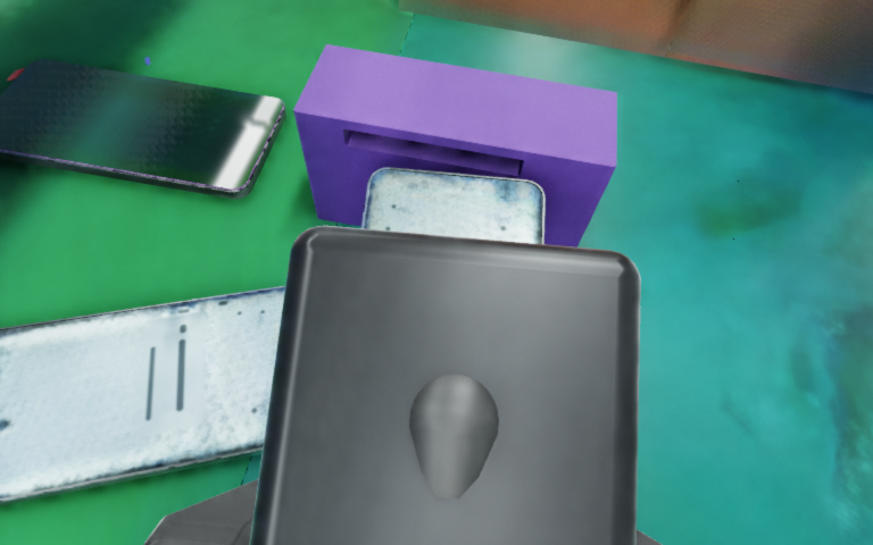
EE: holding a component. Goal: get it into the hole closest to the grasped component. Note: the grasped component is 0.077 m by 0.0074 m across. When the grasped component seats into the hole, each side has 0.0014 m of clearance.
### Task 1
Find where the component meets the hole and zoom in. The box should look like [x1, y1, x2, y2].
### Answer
[340, 0, 720, 380]
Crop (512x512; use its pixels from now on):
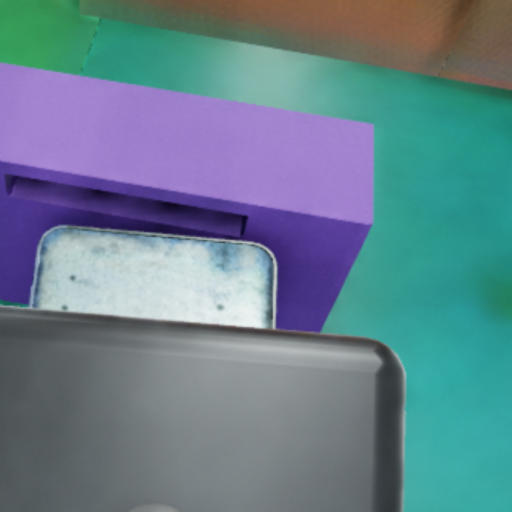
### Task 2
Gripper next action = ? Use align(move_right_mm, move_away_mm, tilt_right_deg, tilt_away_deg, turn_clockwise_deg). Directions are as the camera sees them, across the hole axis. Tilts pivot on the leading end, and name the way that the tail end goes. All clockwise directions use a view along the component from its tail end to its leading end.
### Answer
align(-13.5, -5.2, -7, -13, 0)
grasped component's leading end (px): x=158, y=238
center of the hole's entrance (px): x=124, y=205
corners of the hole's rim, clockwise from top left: x=4, y=173, x=248, y=215, x=242, y=237, x=7, y=196
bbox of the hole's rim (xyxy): [4, 173, 248, 237]
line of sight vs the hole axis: 46 degrees
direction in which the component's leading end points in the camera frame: [0.09, -0.94, 0.33]
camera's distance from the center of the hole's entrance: 23.8 cm
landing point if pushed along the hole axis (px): x=161, y=226
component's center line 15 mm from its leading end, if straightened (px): x=151, y=272
